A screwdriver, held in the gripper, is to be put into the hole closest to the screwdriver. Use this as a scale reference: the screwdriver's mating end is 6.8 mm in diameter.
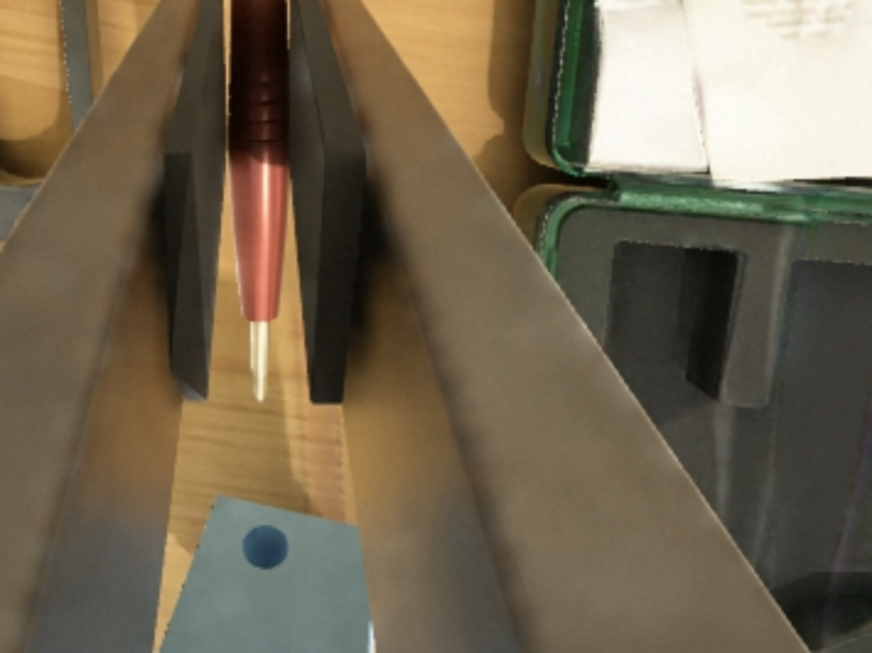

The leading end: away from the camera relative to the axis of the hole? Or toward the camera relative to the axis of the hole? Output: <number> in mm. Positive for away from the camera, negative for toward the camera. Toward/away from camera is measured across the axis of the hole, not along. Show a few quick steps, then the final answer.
Leading end at [260, 403], hole at [265, 546]
Gap along the axis ≈ 31.5 mm
Pushed straight in, it lands at [264, 531]
Its miss has a component of 14.9 px away from the camera
Scale that way ≈ 4.75 px/mm
Offset = 14.9 / 4.75 = 3.1 mm
Final answer: 3.1
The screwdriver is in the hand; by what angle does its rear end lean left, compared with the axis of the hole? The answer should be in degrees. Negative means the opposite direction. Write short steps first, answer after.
Leading end at [260, 403]
50 mm back along its center line: [259, 145]
If it were straight, that would be at [252, 147]
The difference has a component of 7.0 px right
At about 6.27 px/mm, that's 7.0 / 6.27 = 1.1 mm
Its rear end leans asin(1.1 / 50) = 1° that way, so its leading end points left
Final answer: -1
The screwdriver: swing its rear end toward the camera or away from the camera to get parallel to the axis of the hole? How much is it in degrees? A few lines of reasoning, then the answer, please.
Leading end at [260, 403]
50 mm back along its center line: [259, 145]
If it were straight, that would be at [252, 147]
The difference has a component of 1.8 px away from the camera
At about 2.03 px/mm, that's 1.8 / 2.03 = 0.9 mm
Its rear end leans asin(0.9 / 50) = 1° that way, so its leading end points toward the camera
Final answer: 1 deg toward
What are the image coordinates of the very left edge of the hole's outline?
[242, 546]
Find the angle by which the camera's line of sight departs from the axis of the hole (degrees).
38
